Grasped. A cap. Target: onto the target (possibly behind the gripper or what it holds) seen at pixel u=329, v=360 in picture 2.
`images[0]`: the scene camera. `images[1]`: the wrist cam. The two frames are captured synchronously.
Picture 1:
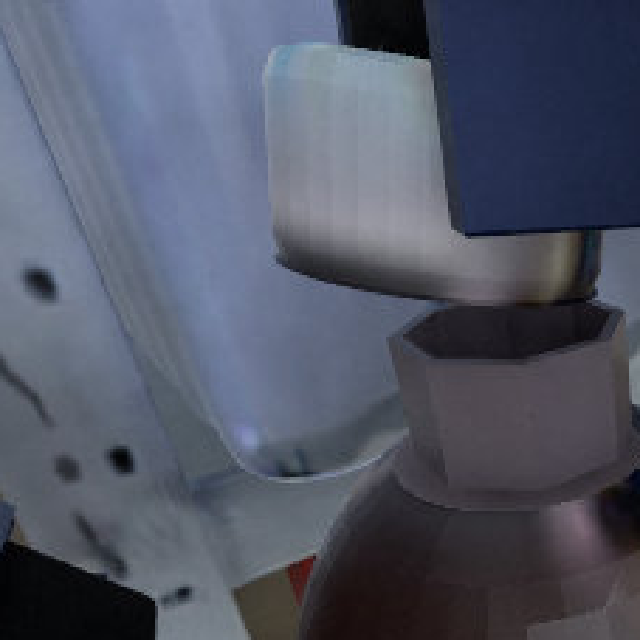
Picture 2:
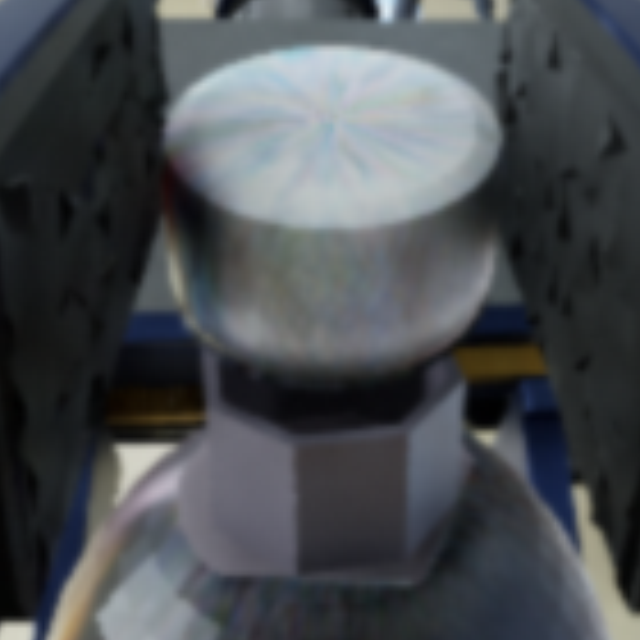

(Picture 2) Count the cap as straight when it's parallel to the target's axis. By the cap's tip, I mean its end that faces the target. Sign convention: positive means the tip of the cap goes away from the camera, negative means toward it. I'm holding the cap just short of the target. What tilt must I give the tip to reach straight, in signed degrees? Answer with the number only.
-12
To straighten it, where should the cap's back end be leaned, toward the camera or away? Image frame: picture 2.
It should be leaned away from the camera.
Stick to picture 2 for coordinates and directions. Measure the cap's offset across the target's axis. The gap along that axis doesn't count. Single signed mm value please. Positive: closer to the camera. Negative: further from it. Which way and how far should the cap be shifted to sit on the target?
5.9
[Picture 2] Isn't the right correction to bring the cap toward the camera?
Yes
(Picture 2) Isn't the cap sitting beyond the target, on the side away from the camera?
Yes
